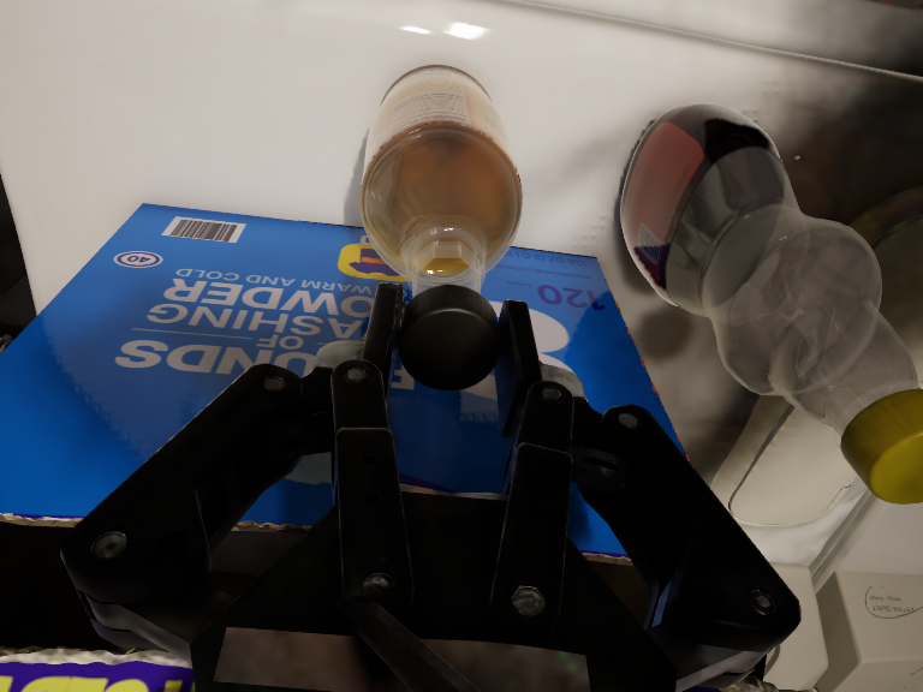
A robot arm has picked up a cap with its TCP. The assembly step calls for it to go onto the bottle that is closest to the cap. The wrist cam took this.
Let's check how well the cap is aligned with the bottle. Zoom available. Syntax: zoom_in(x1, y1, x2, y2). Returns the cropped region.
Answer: zoom_in(330, 200, 530, 400)
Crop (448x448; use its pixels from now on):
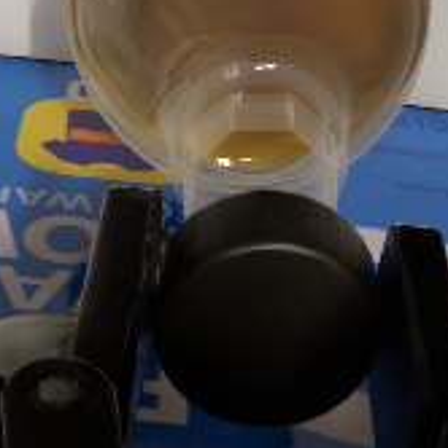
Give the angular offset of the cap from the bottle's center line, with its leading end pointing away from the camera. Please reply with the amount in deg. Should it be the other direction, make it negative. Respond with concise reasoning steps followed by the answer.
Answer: If it were straight, the cap would be seen about 33° from end-on
It's seen about 30° from end-on
Its tail end leans 33 - 30 = 3° toward the camera, so its leading end points away from the camera
Answer: 3
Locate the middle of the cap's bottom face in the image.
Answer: (265, 288)
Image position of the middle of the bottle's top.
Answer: (261, 191)
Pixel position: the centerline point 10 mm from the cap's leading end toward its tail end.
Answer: (267, 326)
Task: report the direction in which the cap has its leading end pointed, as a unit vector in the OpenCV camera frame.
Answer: [-0.04, -0.52, 0.85]
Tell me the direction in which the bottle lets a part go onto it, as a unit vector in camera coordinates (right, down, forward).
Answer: [-0.05, -0.57, 0.82]
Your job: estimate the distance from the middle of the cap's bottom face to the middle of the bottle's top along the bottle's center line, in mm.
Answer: 26.4 mm
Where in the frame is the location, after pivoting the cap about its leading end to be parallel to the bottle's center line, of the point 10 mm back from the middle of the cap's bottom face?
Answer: (267, 331)
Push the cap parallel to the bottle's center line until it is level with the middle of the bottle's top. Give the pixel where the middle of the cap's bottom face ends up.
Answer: (260, 192)
